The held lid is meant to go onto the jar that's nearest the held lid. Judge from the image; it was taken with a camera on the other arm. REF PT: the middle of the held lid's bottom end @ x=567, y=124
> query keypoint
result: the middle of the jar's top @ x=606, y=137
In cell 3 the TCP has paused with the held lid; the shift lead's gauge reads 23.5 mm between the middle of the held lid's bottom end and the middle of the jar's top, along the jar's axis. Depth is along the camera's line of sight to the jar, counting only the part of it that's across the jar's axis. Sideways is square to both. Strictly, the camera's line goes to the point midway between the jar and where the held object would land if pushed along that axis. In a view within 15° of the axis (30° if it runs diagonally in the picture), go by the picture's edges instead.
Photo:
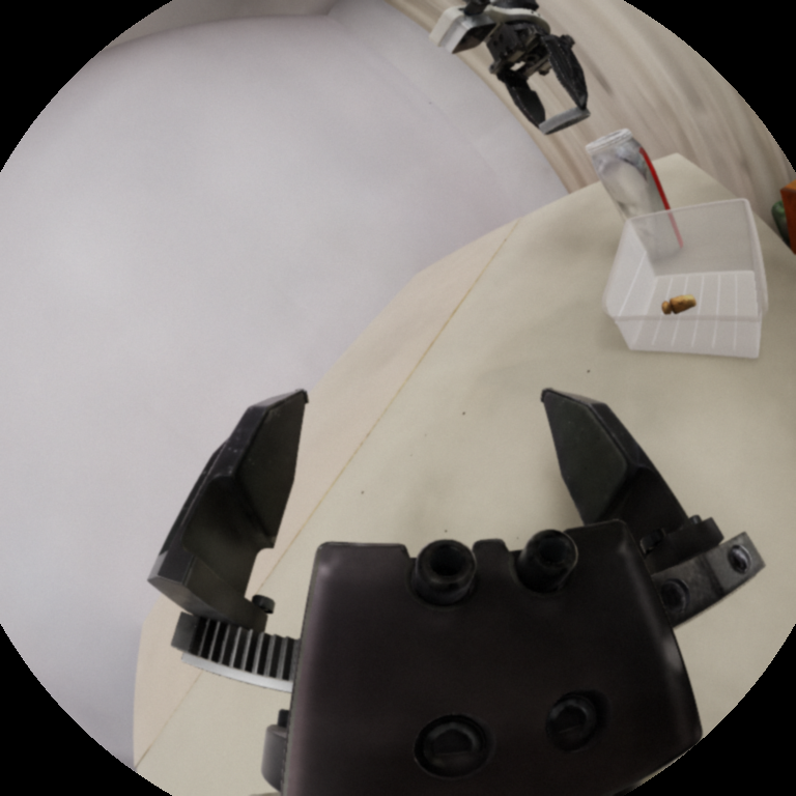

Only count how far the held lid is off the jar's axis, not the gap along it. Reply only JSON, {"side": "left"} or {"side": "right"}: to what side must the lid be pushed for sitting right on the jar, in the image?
{"side": "right"}

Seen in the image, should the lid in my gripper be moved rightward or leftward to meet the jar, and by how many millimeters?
Rightward, 25 mm

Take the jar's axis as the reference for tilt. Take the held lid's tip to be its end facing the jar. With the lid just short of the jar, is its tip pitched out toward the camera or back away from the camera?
Out toward the camera

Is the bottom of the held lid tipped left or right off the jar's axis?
left

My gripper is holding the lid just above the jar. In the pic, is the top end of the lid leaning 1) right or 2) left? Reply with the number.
1

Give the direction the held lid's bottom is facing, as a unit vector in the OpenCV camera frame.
[0.55, 0.75, 0.38]

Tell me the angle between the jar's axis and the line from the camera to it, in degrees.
86°

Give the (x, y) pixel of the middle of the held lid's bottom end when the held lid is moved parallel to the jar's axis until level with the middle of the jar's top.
x=582, y=146
